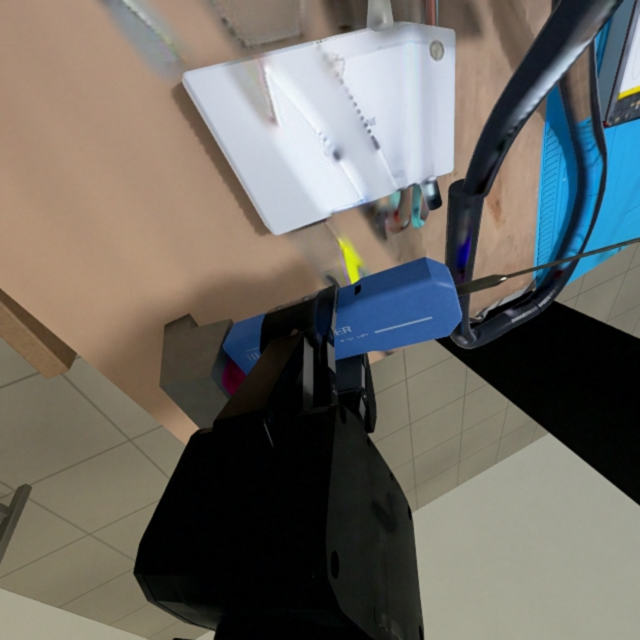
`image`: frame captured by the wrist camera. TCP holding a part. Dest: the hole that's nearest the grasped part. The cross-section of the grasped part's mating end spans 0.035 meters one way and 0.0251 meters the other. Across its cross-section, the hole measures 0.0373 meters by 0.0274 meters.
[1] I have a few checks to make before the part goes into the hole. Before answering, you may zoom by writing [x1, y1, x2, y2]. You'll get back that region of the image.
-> [110, 190, 380, 460]
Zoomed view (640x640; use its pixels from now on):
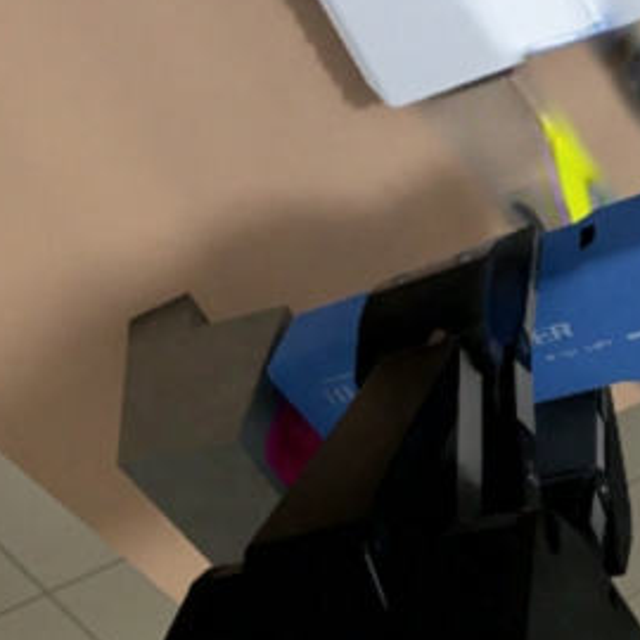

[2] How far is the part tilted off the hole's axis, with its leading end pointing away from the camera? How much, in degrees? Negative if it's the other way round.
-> +10

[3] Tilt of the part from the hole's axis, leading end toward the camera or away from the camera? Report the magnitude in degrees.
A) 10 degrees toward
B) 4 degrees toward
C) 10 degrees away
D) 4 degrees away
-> C

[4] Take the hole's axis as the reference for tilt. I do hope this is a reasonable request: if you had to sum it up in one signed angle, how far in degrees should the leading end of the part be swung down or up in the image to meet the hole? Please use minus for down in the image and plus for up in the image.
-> +2°

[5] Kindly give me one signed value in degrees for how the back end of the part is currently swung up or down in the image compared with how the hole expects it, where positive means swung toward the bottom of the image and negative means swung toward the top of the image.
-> -2°

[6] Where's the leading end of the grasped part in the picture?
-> (311, 384)

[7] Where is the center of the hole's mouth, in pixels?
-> (312, 459)

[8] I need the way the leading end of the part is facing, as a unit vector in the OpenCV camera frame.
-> [-0.90, 0.26, 0.36]

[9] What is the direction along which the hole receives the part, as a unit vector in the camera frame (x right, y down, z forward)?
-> [-0.96, 0.22, 0.19]

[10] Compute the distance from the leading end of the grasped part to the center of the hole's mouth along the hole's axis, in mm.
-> 4.9 mm

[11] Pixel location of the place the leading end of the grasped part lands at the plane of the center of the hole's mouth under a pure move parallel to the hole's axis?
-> (295, 387)

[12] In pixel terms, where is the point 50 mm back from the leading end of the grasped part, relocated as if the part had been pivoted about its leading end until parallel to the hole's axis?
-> (478, 346)
